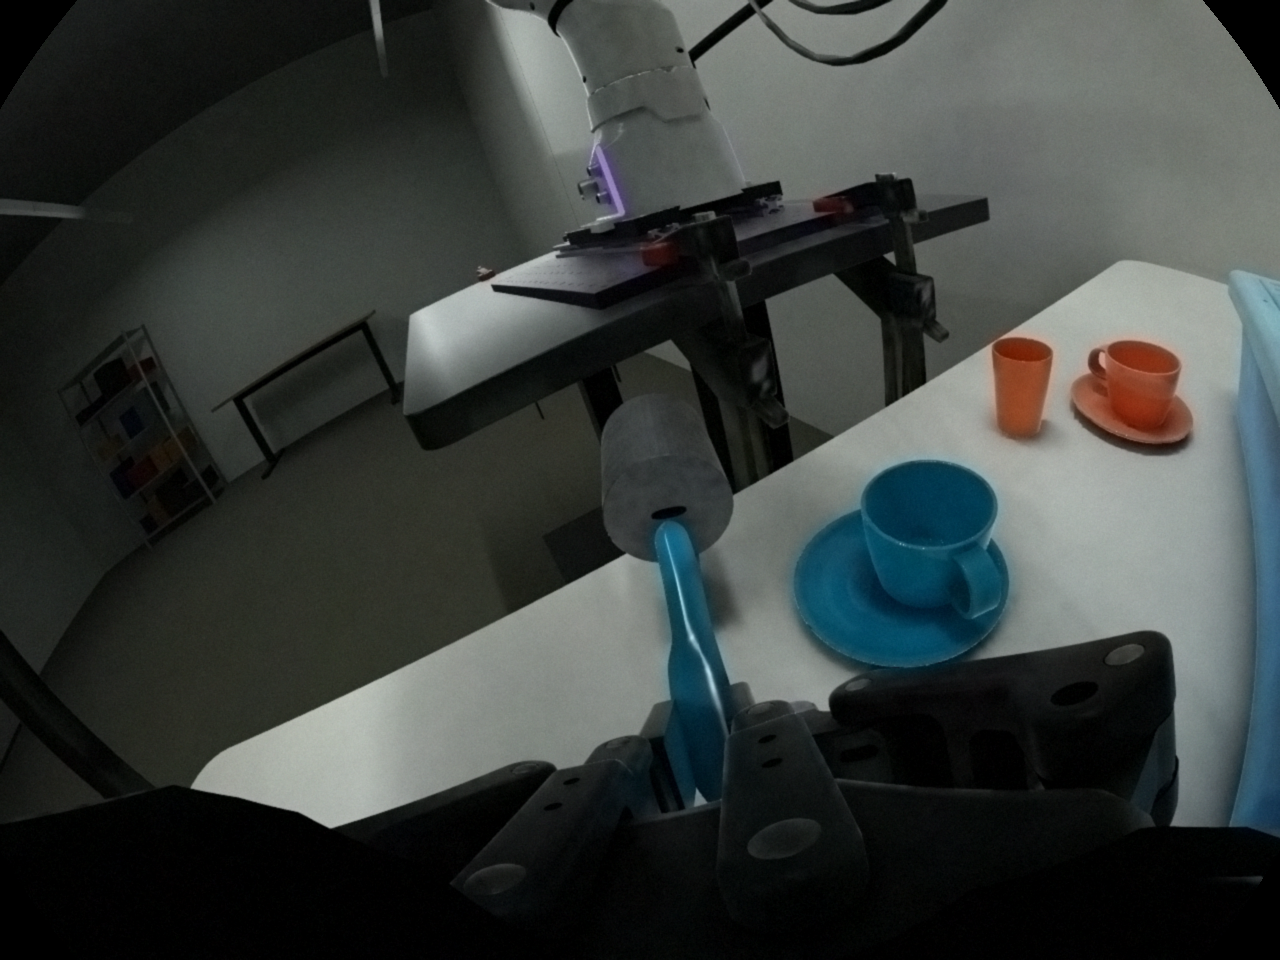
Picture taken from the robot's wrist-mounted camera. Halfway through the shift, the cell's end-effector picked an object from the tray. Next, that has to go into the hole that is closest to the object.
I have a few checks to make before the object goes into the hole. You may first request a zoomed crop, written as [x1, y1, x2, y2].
[600, 500, 750, 650]
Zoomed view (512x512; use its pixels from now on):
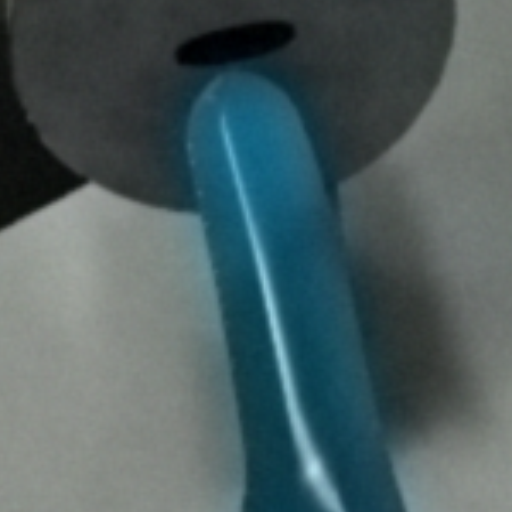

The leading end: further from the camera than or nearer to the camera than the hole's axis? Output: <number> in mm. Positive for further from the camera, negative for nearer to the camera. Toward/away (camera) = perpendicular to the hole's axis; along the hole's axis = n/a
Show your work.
Leading end at (230, 77), hole at (235, 44)
Gap along the axis ≈ 8.2 mm
Pushed straight in, it lands at (221, 32)
Its miss has a component of 14.7 px nearer to the camera
Scale that way ≈ 7.75 px/mm
Offset = 14.7 / 7.75 = 1.9 mm
=> -1.9

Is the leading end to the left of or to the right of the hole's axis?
left

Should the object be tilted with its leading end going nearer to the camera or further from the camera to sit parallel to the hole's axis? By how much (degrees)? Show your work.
If it were straight, the object would be seen about 37° from end-on
It's seen about 48° from end-on
Its rear end leans 48 - 37 = 11° further from the camera, so its leading end points nearer to the camera
=> 11 degrees further

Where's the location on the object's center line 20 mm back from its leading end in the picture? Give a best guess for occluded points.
(265, 232)

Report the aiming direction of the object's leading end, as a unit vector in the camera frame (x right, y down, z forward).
[-0.13, -0.67, 0.73]

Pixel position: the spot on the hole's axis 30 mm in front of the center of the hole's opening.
(274, 229)

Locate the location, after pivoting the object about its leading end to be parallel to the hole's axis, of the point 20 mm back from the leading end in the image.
(256, 204)
